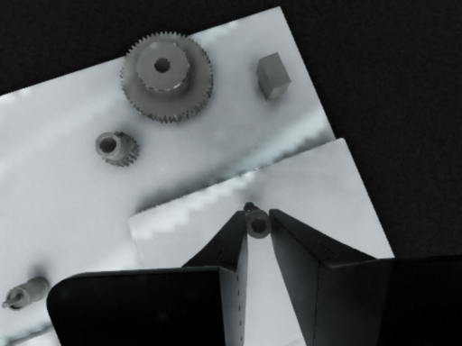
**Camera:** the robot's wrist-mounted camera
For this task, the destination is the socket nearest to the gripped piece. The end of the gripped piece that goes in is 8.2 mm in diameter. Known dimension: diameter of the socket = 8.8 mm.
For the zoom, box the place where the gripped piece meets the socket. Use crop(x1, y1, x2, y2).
crop(210, 160, 310, 260)
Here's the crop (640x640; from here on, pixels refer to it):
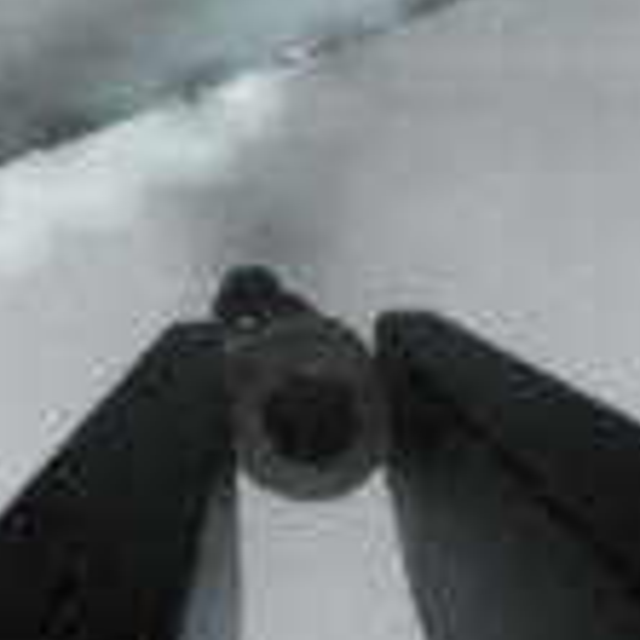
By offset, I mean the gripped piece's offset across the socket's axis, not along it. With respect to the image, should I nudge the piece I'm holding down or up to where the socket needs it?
up
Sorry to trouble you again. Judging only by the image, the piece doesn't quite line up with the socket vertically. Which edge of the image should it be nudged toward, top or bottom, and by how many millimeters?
Top, 2 mm
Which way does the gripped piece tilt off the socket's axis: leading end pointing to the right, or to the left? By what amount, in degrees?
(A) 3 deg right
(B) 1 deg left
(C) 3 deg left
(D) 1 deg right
A
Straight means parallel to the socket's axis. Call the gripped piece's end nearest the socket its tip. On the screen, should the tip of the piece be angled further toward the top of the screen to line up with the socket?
No
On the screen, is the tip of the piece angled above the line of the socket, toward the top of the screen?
Yes
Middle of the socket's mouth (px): (259, 308)
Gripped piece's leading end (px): (279, 335)
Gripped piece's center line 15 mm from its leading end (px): (293, 374)
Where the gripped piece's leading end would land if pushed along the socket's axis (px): (269, 328)
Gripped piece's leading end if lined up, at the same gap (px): (268, 313)
